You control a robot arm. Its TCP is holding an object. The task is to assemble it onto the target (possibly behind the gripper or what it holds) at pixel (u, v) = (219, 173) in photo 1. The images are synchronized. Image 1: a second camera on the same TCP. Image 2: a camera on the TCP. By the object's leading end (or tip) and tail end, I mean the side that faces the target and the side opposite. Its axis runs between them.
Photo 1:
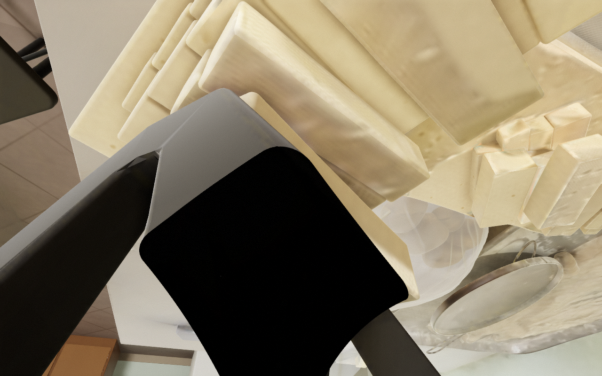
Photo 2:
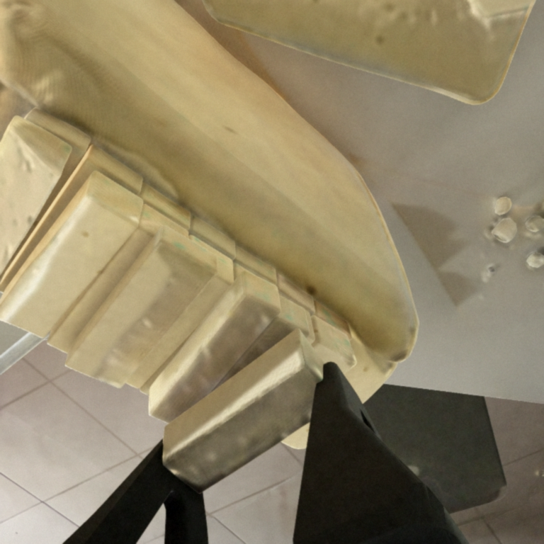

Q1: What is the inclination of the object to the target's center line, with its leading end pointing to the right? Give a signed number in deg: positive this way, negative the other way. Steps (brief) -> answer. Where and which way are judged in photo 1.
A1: Leading end at (306, 197)
10 mm back along its center line: (306, 241)
If it were straight, that would be at (308, 242)
The difference has a component of 1.4 px to the left
At about 5.77 px/mm, that's 1.4 / 5.77 = 0.2 mm
Its tail end leans asin(0.2 / 10) = 1° that way, so its leading end points to the right
So: +1
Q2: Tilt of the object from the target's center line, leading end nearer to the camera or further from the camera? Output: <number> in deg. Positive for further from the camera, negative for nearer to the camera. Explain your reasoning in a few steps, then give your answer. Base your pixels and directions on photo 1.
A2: Leading end at (306, 197)
10 mm back along its center line: (306, 241)
If it were straight, that would be at (308, 242)
The difference has a component of 0.3 px nearer to the camera
At about 3.41 px/mm, that's 0.3 / 3.41 = 0.1 mm
Its tail end leans asin(0.1 / 10) = 1° that way, so its leading end points further from the camera
So: +1
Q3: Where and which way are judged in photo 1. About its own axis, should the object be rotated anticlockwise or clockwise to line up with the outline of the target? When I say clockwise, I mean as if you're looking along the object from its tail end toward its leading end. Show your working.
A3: Across its leading end, its midline runs from (274, 214) to (343, 178)
Matched to the target, that would run from (278, 216) to (340, 176)
So it's rolled about 7° clockwise
So: Anticlockwise
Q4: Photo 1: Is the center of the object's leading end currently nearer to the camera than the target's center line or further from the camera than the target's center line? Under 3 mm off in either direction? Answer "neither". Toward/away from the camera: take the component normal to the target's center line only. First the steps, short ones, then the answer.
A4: Photo 1: leading end at (306, 197), target at (219, 173)
Photo 2: leading end at (244, 398), target at (286, 399)
Let g be the gap along the axis, d the offset away from photo 1's camera, and s the offset to the right in photo 1
s ≈ 19.7 mm
In photo 1 it looks 0.6 mm out along the axis: 0.72 g + 0.68 d - 0.11 s = 0.6
In photo 2 it looks -11.0 mm across the axis (right is positive): 0.97 d + 0.22 s = -11.0
Solving: g = 18.8 mm, d = -15.8 mm
So: Nearer
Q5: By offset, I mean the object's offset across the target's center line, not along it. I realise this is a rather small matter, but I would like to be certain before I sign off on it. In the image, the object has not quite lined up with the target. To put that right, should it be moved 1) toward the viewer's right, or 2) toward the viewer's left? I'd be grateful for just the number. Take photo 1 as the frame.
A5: 2
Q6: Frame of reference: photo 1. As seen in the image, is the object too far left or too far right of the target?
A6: Too far right
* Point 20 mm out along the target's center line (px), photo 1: (204, 237)
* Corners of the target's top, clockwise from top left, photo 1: (143, 96), (305, 201), (270, 224), (114, 139)
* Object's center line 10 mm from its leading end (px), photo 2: (245, 428)
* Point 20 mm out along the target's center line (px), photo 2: (294, 451)
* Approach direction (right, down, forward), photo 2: [-0.08, -0.56, 0.82]
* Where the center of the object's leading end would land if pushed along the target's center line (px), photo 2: (241, 350)
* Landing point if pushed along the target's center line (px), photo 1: (305, 137)
